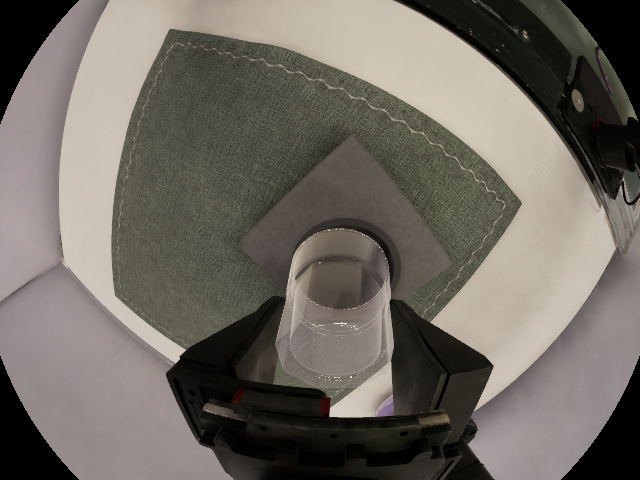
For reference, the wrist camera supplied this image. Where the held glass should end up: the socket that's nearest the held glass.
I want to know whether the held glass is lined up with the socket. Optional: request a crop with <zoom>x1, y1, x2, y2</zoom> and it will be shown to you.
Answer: <zoom>230, 180, 440, 390</zoom>
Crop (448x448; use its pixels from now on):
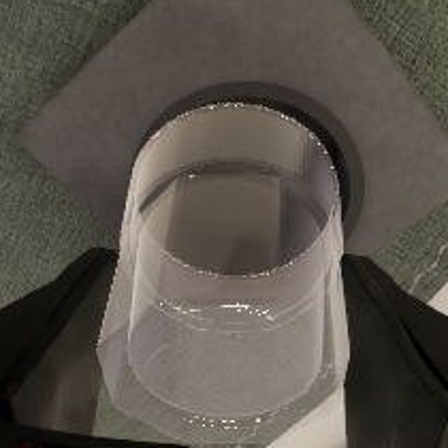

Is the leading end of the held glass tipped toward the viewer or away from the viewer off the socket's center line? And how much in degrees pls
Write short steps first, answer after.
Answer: If it were straight, the held glass would be seen about 29° from end-on
It's seen about 33° from end-on
Its back end leans 33 - 29 = 4° away from the viewer, so its leading end points toward the viewer
Final answer: toward, 4°

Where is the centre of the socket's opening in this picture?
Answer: (246, 197)

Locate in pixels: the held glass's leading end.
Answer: (234, 200)

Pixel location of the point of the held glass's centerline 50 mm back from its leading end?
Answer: (229, 285)

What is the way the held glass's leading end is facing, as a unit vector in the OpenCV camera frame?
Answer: [0.10, -0.41, 0.91]

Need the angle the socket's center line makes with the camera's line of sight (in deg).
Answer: 28°

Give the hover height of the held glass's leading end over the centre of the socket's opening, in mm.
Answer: 3.4 mm

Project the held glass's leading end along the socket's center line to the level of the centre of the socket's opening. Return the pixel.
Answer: (234, 196)

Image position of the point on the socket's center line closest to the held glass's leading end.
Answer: (246, 201)

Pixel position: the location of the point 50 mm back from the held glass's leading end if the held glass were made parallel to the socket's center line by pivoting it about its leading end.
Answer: (227, 277)
